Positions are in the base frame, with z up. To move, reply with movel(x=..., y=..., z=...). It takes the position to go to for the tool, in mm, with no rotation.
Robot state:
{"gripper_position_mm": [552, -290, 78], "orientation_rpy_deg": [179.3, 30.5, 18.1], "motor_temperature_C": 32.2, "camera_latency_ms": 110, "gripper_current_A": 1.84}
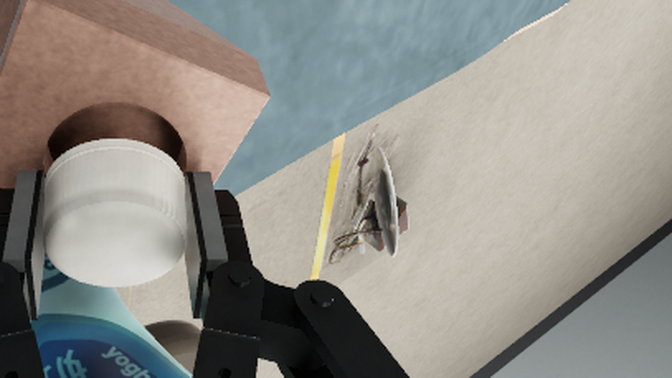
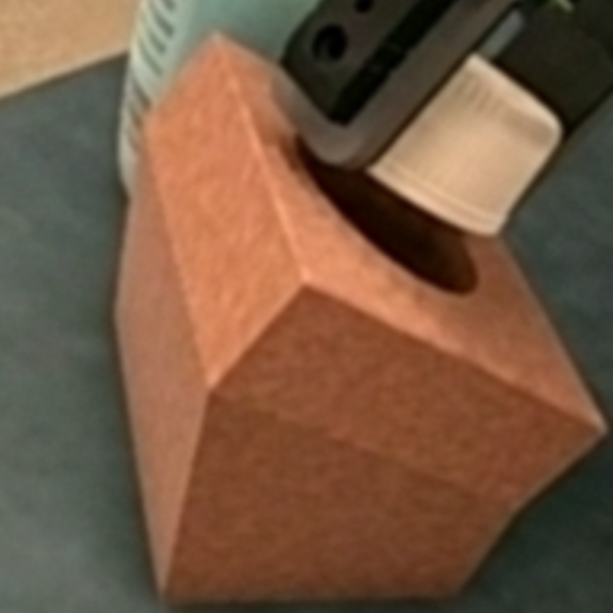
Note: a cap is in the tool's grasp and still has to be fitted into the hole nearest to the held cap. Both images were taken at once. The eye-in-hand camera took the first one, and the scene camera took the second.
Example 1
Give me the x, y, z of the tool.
[552, -290, 78]

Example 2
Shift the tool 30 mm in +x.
movel(x=582, y=-290, z=78)
